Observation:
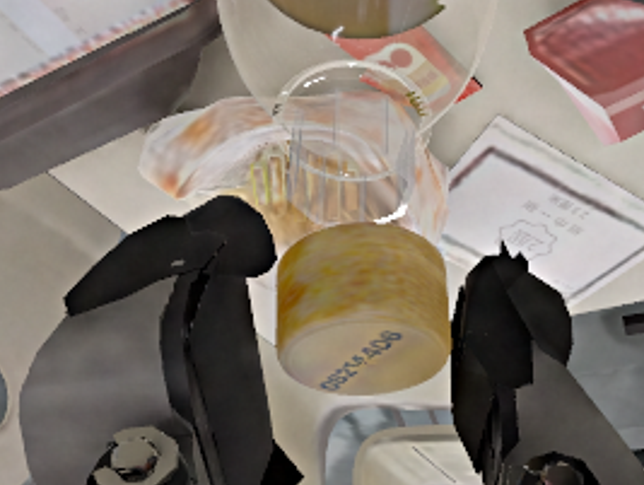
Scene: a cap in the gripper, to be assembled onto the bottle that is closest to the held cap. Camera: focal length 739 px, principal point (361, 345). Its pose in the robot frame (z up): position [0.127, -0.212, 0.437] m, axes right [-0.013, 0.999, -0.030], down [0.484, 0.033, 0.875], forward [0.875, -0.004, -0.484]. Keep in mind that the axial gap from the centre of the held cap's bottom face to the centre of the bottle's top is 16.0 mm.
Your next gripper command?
Swing the cap's tail end 3 degrees left, pivoting on its leading end. Shift the cap 3 mm left and 3 mm closer to the camera. Then push it straight on.
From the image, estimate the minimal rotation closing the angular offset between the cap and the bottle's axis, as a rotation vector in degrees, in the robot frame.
[3, 1, 0]
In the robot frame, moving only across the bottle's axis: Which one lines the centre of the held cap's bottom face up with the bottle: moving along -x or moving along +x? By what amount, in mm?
3 mm -x
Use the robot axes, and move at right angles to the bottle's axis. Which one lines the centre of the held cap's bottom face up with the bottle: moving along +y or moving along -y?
-y
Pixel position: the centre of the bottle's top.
(350, 190)
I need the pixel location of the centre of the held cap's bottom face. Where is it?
(361, 274)
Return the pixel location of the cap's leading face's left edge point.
(276, 274)
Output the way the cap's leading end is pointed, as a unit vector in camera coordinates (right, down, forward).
[-0.03, -0.87, 0.49]
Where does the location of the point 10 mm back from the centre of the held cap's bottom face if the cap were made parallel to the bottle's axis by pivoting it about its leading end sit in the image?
(359, 324)
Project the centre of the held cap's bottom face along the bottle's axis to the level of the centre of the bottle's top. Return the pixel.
(363, 201)
